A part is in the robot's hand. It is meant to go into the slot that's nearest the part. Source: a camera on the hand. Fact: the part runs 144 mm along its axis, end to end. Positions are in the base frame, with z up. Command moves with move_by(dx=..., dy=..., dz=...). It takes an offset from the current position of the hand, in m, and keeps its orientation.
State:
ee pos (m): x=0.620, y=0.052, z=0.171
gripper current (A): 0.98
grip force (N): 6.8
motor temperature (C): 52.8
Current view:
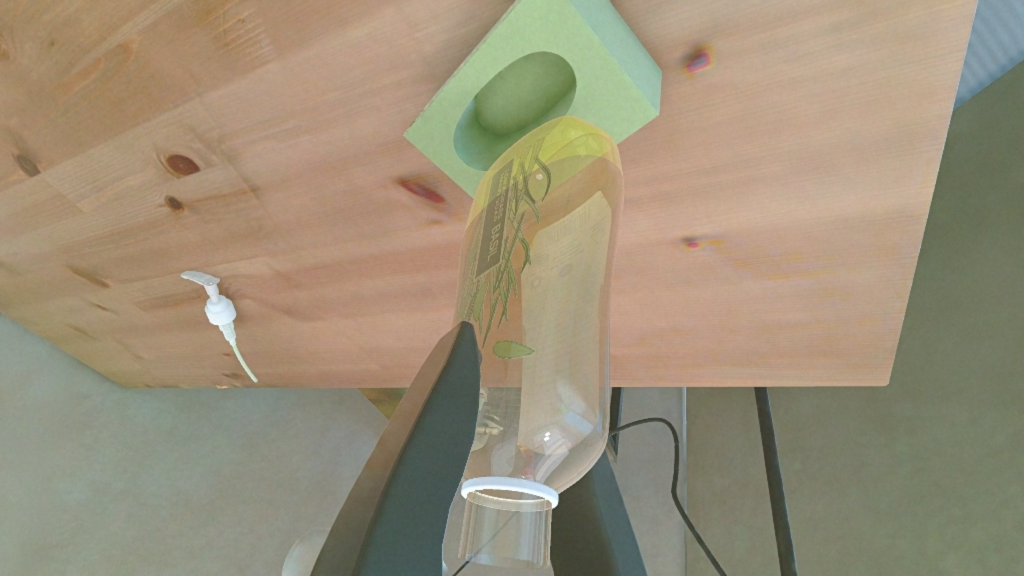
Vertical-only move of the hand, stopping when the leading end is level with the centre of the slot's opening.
move_by(dx=0.000, dy=0.000, dz=-0.040)

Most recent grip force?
6.8 N

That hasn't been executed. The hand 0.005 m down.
move_by(dx=0.000, dy=0.000, dz=-0.005)
